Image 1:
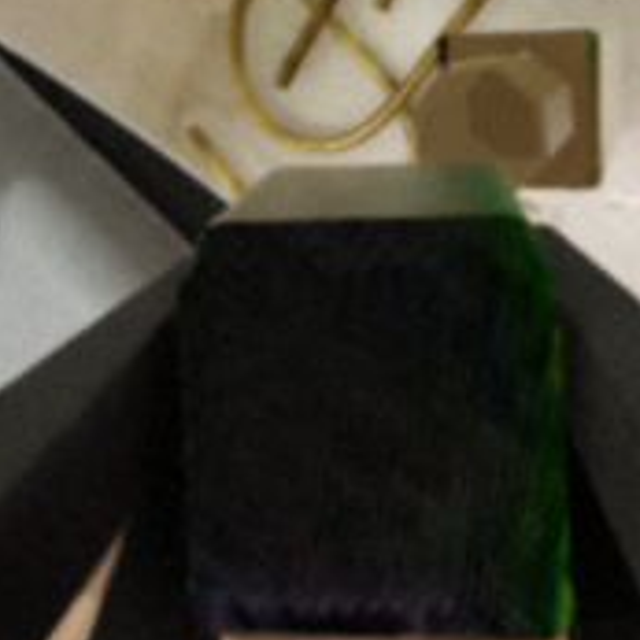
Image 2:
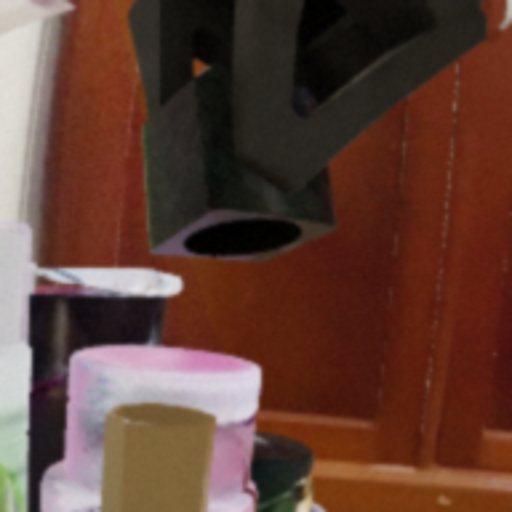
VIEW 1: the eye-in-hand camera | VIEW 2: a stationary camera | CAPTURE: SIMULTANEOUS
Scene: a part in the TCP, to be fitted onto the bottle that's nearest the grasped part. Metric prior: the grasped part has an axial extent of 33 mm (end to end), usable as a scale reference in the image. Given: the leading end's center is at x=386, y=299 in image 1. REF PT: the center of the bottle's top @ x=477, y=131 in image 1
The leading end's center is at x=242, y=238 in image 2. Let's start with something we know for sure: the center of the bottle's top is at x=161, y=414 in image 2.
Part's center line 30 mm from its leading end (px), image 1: x=372, y=427
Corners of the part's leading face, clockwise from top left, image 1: x=262, y=167, x=502, y=160, x=513, y=434, x=273, y=434
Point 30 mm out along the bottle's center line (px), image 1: x=416, y=165
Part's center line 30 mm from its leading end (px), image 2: x=230, y=116
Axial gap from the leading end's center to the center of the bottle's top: 38.3 mm
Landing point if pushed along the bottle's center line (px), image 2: x=221, y=413
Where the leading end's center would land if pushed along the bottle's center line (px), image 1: x=471, y=217
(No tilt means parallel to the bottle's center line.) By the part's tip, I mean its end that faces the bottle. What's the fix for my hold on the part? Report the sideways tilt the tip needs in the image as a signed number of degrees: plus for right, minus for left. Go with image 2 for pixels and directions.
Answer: -12.0°
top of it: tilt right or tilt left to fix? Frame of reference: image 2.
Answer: right
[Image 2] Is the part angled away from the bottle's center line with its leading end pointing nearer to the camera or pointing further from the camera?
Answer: Nearer
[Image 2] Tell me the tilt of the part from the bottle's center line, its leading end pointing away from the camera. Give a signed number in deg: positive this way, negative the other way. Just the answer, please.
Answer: -15.4
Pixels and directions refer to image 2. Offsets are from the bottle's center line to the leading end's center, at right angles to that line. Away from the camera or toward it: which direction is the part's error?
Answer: Away from the camera.
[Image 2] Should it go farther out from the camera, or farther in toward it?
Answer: Farther in toward the camera, 6.0 mm.
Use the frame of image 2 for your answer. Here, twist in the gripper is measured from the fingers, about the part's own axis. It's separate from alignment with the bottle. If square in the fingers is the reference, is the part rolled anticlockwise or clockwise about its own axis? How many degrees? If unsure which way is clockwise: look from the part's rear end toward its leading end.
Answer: Clockwise, 1.0°
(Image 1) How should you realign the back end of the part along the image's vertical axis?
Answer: Tilt it down
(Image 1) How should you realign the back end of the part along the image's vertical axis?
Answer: Tilt it down
